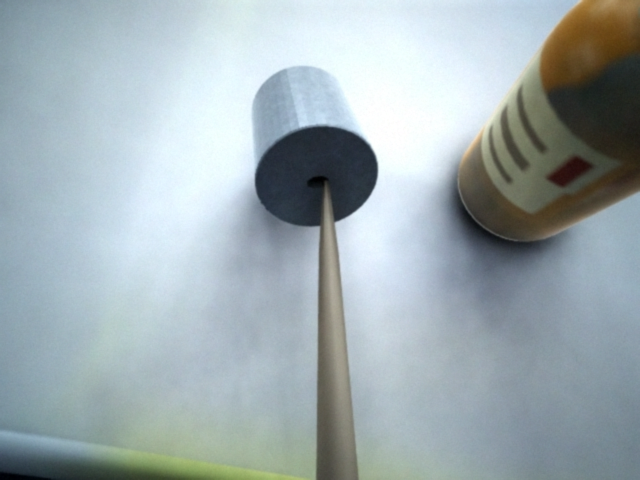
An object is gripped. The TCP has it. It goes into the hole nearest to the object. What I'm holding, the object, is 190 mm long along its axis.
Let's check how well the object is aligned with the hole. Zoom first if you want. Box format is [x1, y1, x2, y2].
[260, 130, 370, 240]
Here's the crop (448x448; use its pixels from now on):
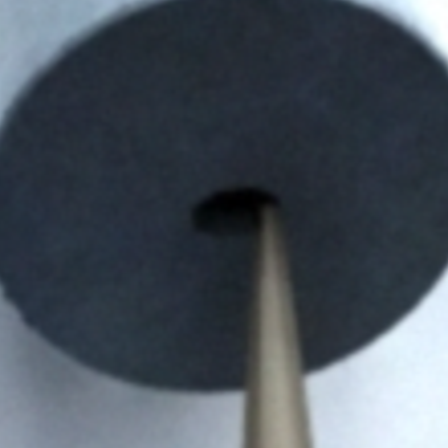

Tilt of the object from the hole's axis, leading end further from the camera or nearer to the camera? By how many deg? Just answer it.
Further, 5°

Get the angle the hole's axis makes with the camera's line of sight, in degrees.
38°

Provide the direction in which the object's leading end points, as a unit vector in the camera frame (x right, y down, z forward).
[-0.01, -0.68, 0.73]

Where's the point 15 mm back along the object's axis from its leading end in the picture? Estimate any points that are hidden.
[273, 326]

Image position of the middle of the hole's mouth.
[236, 213]

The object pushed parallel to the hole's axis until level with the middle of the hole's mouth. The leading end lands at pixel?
[264, 203]

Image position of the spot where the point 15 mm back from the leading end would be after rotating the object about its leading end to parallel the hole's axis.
[300, 333]

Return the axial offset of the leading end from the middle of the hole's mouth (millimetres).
2.1 mm

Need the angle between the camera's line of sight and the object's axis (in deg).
34°

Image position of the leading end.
[268, 218]

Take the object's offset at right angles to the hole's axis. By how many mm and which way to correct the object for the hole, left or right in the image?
2.6 mm left

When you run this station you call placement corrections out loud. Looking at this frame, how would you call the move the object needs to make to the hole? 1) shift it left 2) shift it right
1
